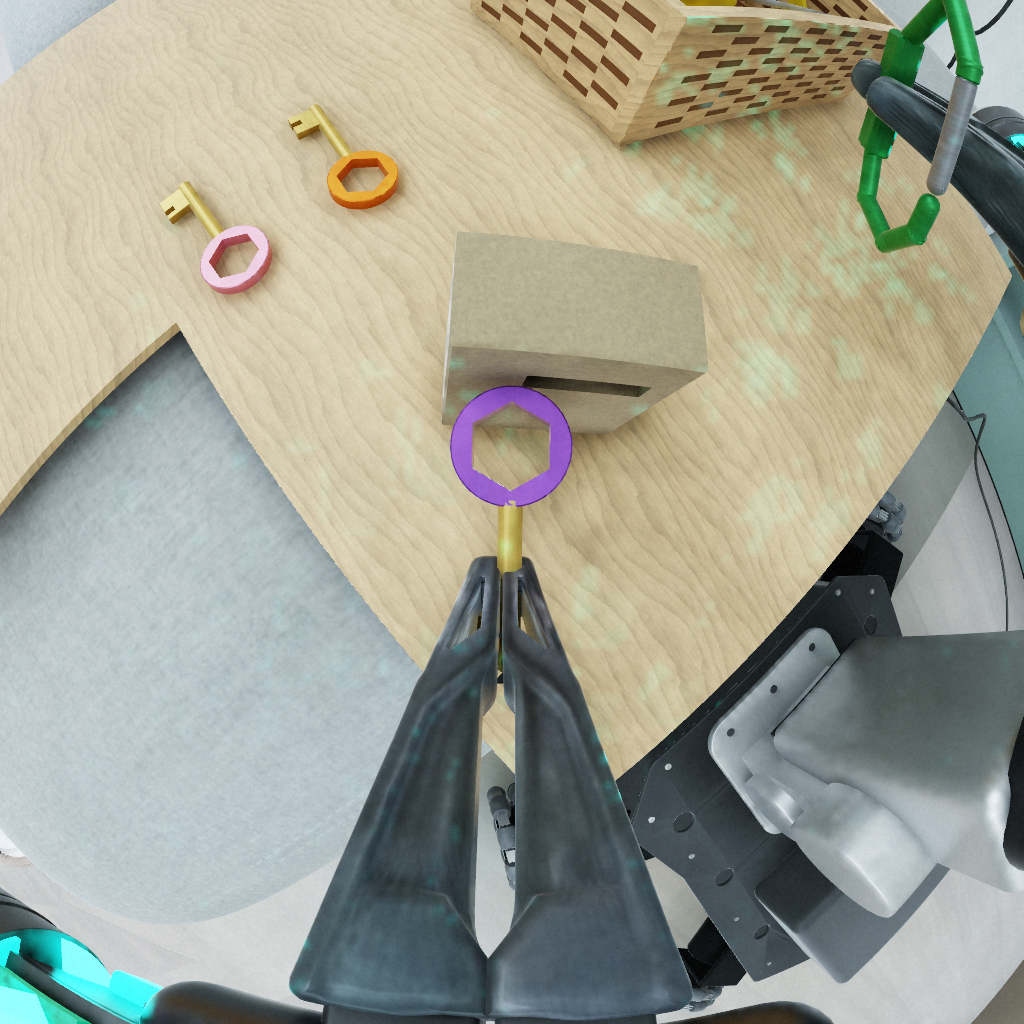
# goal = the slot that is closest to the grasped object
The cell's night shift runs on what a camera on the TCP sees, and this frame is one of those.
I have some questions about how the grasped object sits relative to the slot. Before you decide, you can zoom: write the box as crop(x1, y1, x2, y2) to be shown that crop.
crop(240, 180, 770, 710)
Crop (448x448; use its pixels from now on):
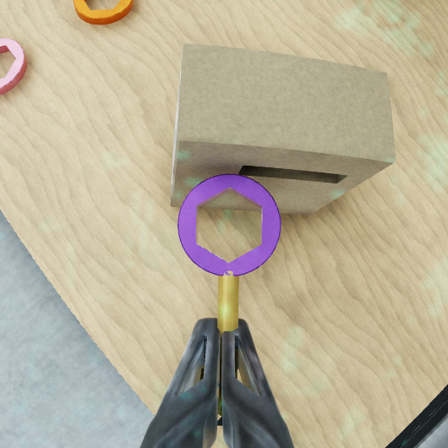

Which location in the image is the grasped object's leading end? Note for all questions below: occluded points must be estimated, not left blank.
(230, 175)

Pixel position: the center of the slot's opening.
(293, 174)

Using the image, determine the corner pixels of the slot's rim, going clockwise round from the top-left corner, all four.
(243, 165), (348, 175), (336, 183), (237, 174)

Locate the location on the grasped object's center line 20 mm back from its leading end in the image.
(228, 267)

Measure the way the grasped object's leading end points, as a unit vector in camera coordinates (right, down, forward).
[0.02, -1.00, -0.05]

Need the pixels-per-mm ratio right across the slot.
4.4

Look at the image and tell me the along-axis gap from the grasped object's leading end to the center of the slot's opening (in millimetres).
1.9

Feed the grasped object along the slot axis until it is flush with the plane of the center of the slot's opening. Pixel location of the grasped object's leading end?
(230, 167)

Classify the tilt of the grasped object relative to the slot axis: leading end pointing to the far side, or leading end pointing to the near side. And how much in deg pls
7° to the near side

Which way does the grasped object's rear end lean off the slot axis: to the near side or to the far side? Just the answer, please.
Far side

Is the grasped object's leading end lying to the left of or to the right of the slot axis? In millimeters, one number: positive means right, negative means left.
-14.0

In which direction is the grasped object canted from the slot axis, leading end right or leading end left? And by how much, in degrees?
0°

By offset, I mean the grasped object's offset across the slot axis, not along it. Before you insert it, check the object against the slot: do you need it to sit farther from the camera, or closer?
Farther

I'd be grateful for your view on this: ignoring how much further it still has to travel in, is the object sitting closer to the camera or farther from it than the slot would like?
closer

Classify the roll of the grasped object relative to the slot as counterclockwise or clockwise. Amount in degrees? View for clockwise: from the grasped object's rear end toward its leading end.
10° counterclockwise

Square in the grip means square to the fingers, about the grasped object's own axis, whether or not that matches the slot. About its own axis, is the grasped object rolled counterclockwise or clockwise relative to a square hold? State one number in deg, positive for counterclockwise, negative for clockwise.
+1
